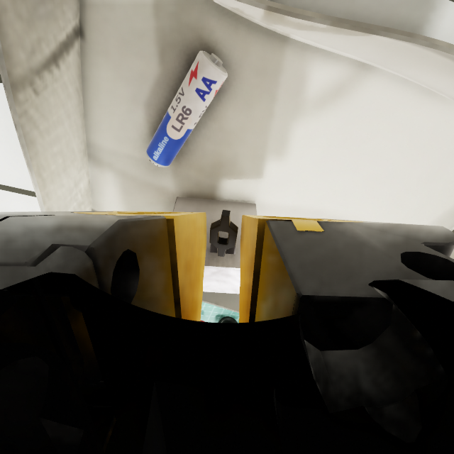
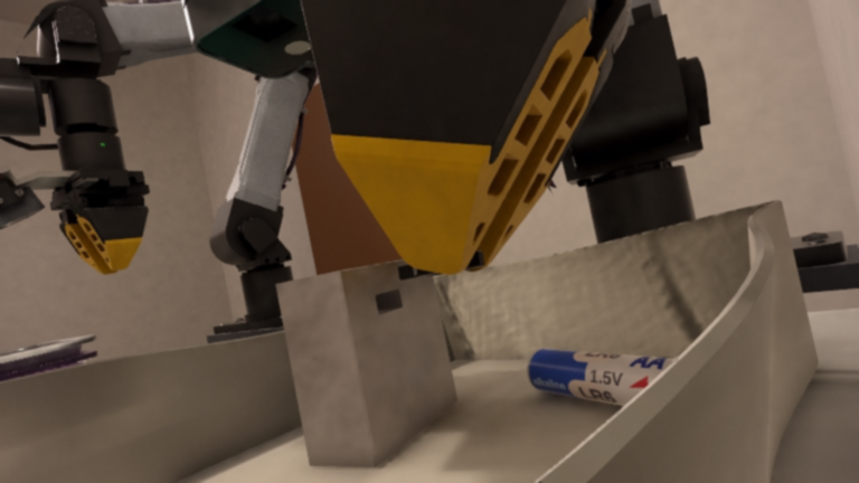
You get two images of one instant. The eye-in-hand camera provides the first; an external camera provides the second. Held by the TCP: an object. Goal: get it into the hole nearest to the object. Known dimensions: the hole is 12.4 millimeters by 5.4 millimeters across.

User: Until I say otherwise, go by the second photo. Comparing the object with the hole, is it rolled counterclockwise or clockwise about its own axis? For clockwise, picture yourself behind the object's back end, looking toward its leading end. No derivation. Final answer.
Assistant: Clockwise
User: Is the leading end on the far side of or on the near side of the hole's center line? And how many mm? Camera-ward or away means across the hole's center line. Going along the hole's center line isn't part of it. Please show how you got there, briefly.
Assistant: The second photo: leading end at [401, 273], hole at [389, 301]
The first photo: leading end at [221, 253], hole at [222, 249]
Let g be the gap along the axis, d the offset away from the second photo's camera, and s the offset downward in the second photo
s ≈ -7.1 mm
In the second photo it looks 4.4 mm out along the axis: 0.83 g + 0.56 d + 0.02 s = 4.4
In the first photo it looks -0.3 mm across the axis (right is positive): -1.0 d - 0.03 s = -0.3
Solving: g = 5.1 mm, d = 0.5 mm
Final answer: Far side, 0.5 mm
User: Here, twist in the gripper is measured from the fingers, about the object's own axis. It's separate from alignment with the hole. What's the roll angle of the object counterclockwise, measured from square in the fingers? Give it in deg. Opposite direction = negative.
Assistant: -6
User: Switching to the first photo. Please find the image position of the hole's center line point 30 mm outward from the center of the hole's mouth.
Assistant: [229, 200]
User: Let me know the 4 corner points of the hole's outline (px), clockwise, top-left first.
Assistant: [210, 243], [235, 245], [235, 254], [209, 252]
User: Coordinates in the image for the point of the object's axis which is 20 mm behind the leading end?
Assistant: [225, 220]
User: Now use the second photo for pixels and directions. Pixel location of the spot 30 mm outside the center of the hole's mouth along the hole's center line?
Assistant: [488, 285]
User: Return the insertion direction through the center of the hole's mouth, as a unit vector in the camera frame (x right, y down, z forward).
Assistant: [-0.86, 0.19, 0.47]
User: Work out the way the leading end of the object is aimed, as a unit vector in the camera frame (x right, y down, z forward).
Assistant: [-0.87, 0.19, 0.46]
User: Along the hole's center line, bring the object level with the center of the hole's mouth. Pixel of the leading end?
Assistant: [386, 276]
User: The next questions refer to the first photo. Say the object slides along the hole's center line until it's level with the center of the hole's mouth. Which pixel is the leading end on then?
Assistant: [220, 260]
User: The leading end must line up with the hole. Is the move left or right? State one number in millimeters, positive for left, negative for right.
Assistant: -0.3
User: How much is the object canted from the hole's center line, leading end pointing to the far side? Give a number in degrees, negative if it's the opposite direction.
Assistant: 0
